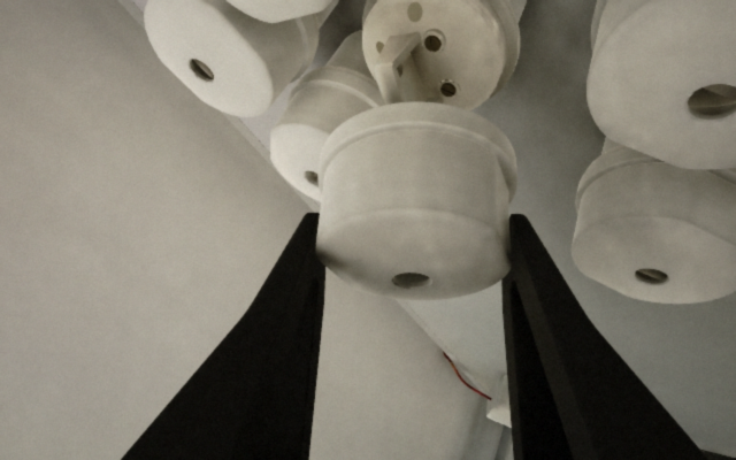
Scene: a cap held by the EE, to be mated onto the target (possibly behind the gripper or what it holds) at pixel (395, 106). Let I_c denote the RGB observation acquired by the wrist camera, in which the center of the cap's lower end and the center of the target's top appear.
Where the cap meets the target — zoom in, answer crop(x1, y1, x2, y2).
crop(220, 10, 570, 360)
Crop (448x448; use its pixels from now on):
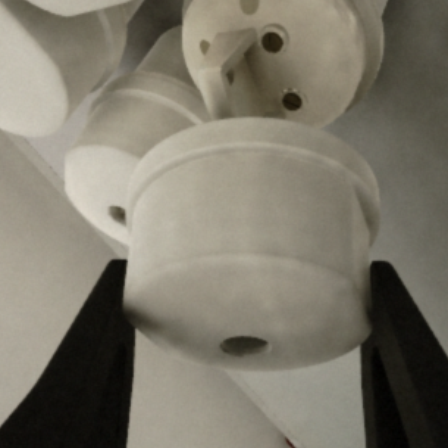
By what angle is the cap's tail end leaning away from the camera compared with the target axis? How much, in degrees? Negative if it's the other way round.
-5
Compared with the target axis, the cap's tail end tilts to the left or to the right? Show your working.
Leading end at (250, 207)
30 mm back along its center line: (245, 341)
If it were straight, that would be at (192, 329)
The difference has a component of 51.6 px to the right
At about 5.5 px/mm, that's 51.6 / 5.5 = 9.4 mm
Its tail end leans asin(9.4 / 30) = 18° that way, so its leading end points to the left
=> Right
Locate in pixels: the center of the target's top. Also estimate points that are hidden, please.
(224, 123)
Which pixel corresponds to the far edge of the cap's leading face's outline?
(216, 268)
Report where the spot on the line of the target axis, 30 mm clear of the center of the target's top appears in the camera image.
(167, 227)
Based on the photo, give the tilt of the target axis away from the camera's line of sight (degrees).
48
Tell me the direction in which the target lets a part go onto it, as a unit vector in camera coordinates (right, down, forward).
[0.40, -0.79, 0.46]
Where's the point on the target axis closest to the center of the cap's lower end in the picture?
(195, 177)
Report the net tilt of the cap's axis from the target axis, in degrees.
19
